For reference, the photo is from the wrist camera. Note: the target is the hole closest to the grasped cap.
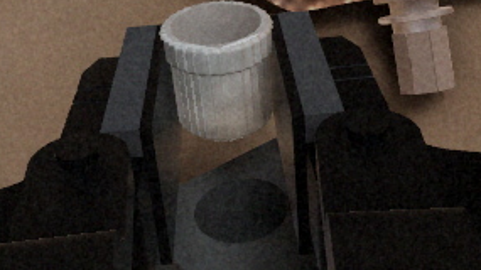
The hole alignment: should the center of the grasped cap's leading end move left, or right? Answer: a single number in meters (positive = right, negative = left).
-0.0004
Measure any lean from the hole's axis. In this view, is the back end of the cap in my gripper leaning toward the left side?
No
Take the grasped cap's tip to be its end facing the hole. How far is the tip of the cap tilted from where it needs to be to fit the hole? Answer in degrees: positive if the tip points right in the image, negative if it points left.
-4°
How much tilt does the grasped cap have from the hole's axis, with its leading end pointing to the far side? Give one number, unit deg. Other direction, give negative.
-1
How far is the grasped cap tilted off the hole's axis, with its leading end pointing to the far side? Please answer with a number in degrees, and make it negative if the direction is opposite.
-1
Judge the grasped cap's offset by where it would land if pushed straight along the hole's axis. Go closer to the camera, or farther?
Closer.
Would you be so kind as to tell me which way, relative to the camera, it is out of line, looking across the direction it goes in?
Away from the camera
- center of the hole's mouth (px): (240, 209)
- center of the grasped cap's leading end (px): (225, 117)
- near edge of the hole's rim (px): (247, 242)
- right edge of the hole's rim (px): (288, 200)
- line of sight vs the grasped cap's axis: 57°
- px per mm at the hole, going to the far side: 3.6
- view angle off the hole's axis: 50°
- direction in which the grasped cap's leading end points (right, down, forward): [0.10, 0.87, 0.49]
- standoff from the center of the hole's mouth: 0.0189 m
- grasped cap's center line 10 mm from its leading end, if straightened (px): (216, 67)
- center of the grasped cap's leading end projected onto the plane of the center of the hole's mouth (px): (241, 202)
